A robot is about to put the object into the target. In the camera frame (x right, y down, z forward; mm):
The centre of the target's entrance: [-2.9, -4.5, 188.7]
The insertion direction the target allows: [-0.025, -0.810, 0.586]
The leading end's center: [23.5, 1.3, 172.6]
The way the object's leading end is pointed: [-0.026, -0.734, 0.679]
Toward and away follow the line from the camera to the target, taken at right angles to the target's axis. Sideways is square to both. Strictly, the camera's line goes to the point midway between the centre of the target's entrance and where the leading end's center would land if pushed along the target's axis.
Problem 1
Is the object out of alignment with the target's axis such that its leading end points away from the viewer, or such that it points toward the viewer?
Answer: Away
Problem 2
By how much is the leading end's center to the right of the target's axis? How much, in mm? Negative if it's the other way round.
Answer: 26.8
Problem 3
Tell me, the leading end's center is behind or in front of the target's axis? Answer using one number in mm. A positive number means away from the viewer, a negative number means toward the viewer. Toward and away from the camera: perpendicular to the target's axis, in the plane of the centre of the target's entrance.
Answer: -7.3
